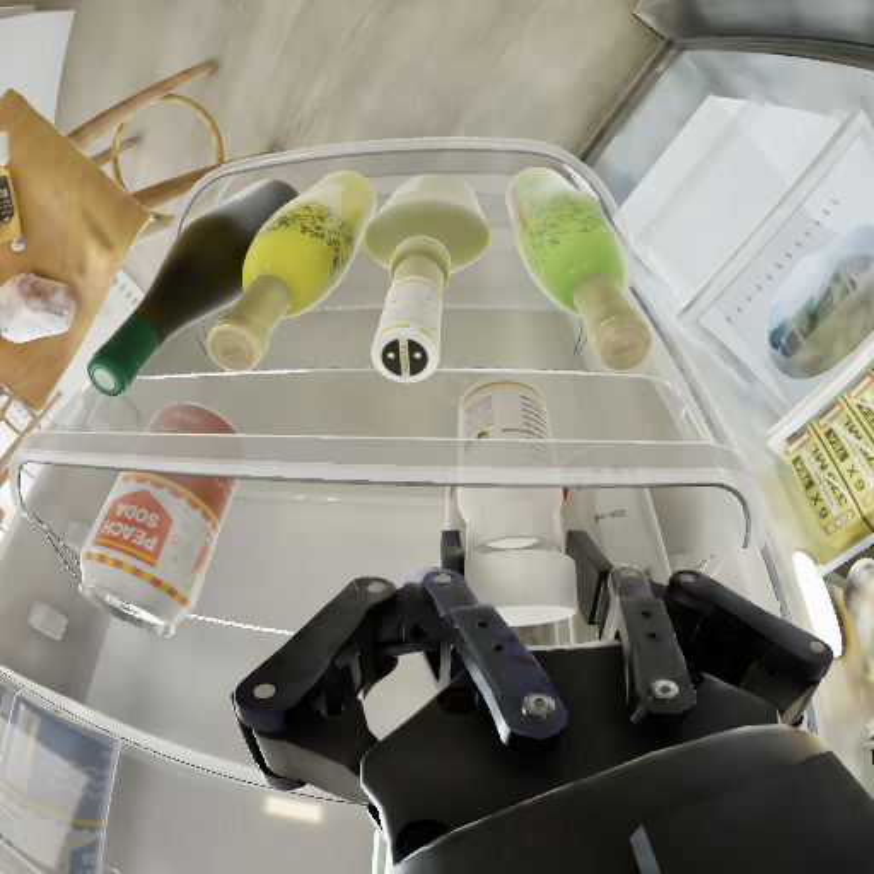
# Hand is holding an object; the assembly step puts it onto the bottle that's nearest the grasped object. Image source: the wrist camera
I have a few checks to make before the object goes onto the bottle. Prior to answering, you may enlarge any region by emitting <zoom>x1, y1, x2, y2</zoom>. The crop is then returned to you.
<zoom>400, 450, 600, 650</zoom>
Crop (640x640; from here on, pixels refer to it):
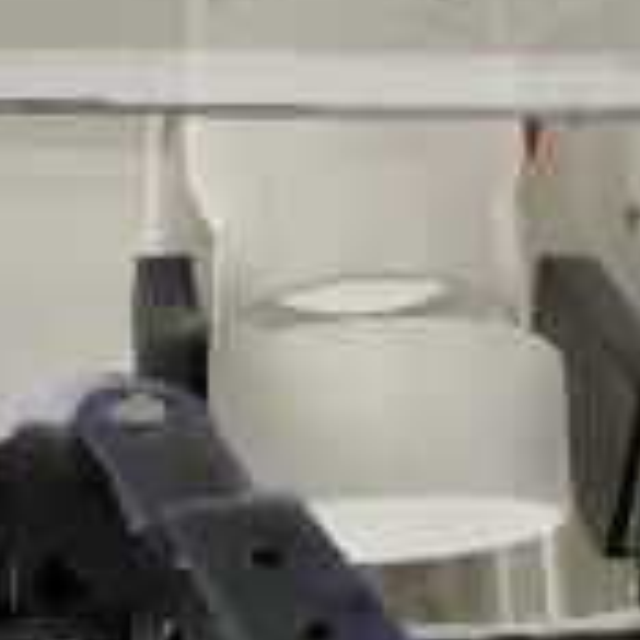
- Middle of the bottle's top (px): (369, 352)
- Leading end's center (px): (371, 377)
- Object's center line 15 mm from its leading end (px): (376, 503)
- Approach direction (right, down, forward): [0.05, -0.73, 0.68]
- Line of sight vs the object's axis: 74°
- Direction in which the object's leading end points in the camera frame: [0.03, -0.83, 0.55]
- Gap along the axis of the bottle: 5.5 mm
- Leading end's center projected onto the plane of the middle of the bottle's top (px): (369, 335)
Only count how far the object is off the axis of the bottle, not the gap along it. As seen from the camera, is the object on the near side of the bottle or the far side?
near
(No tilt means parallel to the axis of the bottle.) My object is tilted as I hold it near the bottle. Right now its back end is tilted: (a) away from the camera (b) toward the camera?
a
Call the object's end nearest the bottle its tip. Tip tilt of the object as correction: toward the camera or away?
As correction, the tip should be tilted 10° away from the camera.
